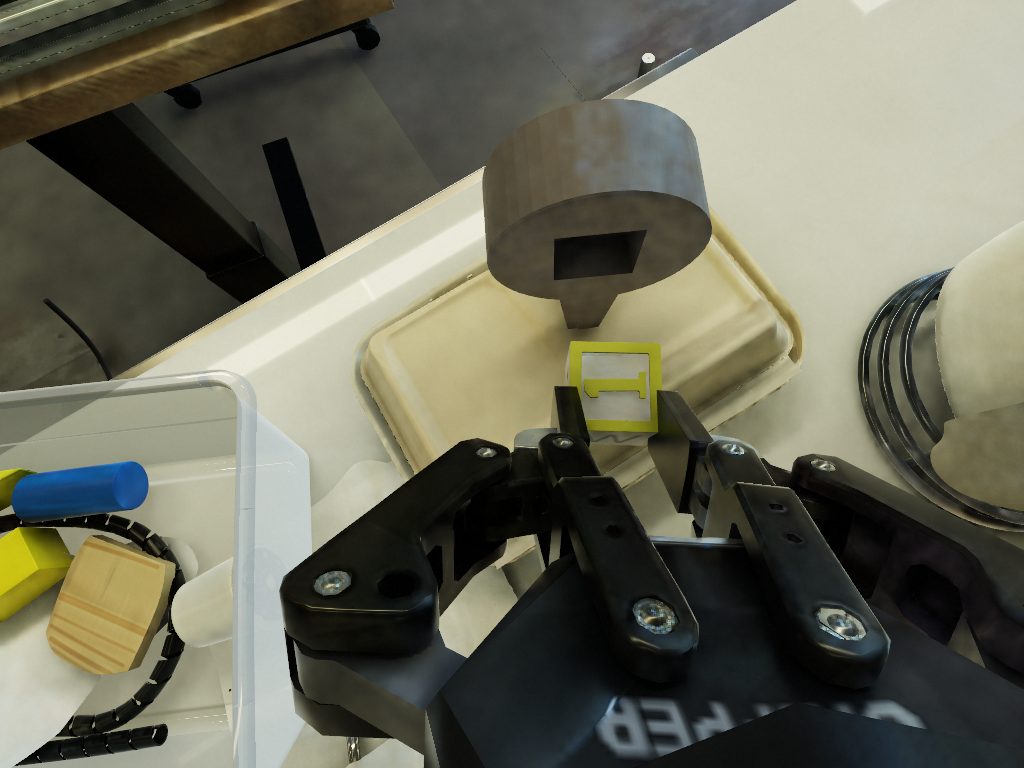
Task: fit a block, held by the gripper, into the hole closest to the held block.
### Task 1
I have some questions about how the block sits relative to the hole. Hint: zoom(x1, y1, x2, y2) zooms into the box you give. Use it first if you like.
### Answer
zoom(440, 190, 740, 490)
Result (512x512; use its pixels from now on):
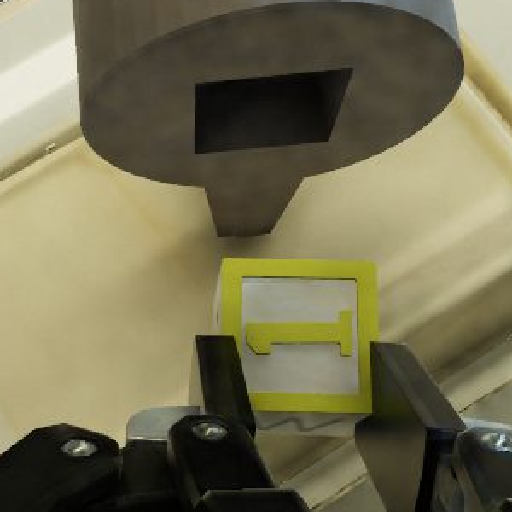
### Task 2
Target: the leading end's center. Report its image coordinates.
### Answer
(287, 284)
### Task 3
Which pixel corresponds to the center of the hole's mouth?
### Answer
(267, 114)
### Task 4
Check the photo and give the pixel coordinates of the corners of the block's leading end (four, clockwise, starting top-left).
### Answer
(222, 257), (376, 261), (343, 306), (213, 303)
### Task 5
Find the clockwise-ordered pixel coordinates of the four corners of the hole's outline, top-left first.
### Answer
(195, 83), (354, 67), (328, 141), (194, 154)
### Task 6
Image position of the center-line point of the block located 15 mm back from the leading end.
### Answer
(288, 355)
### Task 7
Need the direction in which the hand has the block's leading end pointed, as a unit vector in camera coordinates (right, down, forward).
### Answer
[0.04, -0.97, 0.25]
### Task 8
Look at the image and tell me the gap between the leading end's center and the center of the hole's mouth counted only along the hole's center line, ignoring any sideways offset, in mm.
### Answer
38.9 mm
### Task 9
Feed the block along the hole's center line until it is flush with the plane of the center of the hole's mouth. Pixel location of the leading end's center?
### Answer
(267, 111)
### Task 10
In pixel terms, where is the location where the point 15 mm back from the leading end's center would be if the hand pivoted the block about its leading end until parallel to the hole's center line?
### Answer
(296, 355)
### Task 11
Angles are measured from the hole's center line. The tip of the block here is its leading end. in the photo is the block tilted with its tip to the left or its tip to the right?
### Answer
right
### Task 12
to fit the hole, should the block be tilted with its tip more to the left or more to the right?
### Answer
left
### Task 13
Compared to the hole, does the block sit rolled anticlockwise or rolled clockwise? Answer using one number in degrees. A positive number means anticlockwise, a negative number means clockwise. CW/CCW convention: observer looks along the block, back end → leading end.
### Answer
-2
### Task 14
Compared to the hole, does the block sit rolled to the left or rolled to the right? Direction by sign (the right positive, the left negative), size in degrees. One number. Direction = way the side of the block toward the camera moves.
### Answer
2
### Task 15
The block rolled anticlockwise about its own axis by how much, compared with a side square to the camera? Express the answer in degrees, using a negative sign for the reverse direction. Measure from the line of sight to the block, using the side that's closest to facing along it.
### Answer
-8
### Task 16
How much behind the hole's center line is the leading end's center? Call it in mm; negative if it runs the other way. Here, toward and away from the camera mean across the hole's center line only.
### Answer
-1.5
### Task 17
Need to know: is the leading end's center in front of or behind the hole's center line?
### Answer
in front
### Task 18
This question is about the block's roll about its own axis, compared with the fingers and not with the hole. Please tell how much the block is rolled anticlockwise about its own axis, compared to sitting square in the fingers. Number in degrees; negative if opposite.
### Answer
3
